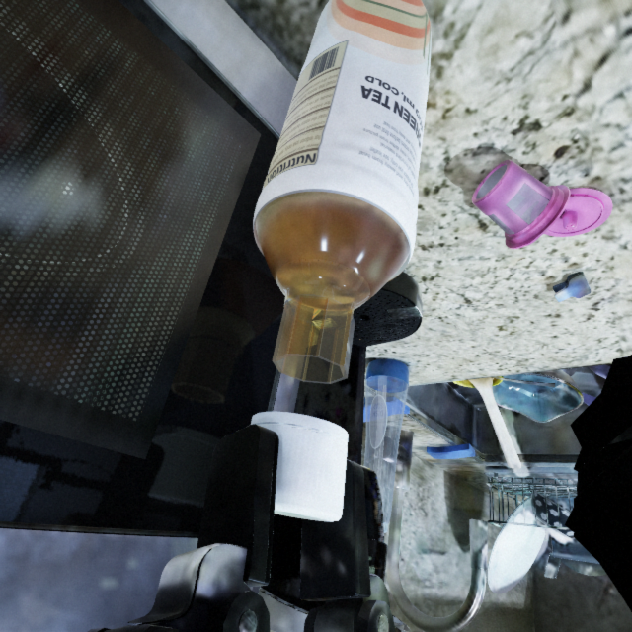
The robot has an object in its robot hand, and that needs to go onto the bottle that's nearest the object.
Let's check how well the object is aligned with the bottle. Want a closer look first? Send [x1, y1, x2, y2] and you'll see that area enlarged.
[160, 320, 400, 560]
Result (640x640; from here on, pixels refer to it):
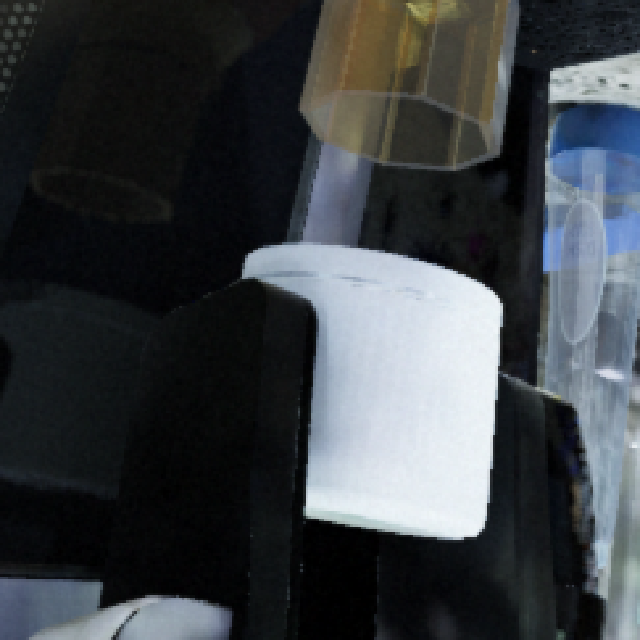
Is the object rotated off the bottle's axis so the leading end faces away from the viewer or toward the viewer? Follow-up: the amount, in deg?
Away, 1 degree
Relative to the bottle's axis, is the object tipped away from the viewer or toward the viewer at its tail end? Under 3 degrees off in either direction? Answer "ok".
ok
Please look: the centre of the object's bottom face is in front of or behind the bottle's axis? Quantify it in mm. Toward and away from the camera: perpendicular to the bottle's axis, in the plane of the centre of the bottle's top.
Behind, 2.7 mm
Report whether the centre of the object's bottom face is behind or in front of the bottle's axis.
Behind
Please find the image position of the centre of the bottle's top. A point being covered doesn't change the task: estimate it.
(400, 132)
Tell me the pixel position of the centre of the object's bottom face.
(372, 285)
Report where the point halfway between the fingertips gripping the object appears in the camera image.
(351, 345)
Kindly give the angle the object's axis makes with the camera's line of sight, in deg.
75 degrees
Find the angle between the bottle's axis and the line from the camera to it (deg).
69 degrees
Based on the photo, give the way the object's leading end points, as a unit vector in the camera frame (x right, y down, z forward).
[0.16, -0.86, 0.49]
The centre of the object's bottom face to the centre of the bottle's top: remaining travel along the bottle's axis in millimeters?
18.6 mm
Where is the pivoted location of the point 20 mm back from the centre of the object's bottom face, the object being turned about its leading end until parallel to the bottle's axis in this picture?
(340, 464)
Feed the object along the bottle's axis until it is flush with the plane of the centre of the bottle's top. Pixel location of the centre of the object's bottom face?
(399, 140)
